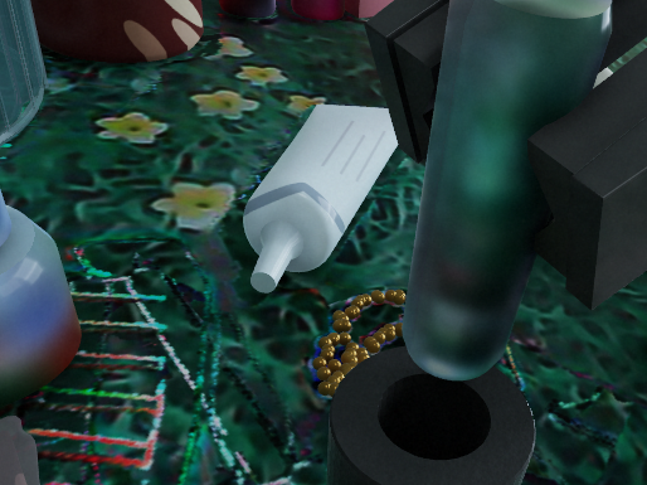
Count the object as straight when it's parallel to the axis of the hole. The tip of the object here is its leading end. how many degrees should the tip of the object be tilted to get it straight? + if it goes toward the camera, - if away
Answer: +7.0°
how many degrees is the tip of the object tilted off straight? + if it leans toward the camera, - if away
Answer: -7.0°
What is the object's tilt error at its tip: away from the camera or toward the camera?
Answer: The tip is off by 7.0° away from the camera.
